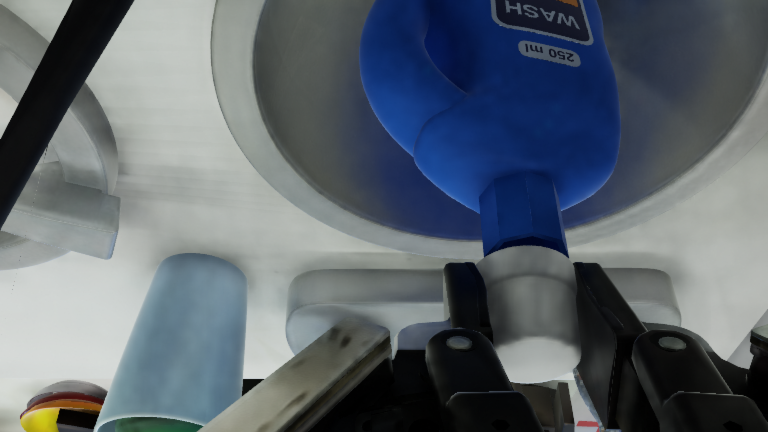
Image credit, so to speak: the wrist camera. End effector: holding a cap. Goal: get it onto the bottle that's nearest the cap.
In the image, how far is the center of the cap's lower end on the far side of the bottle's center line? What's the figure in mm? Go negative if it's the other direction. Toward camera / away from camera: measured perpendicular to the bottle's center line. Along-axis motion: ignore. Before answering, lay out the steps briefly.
Leading end at (521, 277), bottle at (526, 257)
Gap along the axis ≈ 2.7 mm
Pushed straight on, it lands at (520, 268)
Its miss has a component of 9.2 px farther from the camera
Scale that way ≈ 2.35 px/mm
Offset = 9.2 / 2.35 = 3.9 mm
=> 3.9
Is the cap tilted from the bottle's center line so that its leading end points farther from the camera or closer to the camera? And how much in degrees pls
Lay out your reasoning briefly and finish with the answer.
Leading end at (521, 277)
20 mm back along its center line: (530, 350)
If it were straight, that would be at (531, 352)
The difference has a component of 1.6 px closer to the camera
At about 2.12 px/mm, that's 1.6 / 2.12 = 0.8 mm
Its rear end leans asin(0.8 / 20) = 2° that way, so its leading end points farther from the camera
=> farther, 2 deg
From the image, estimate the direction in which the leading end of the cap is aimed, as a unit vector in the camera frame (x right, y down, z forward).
[0.02, -0.76, 0.65]
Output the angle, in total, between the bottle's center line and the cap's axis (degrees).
2 deg
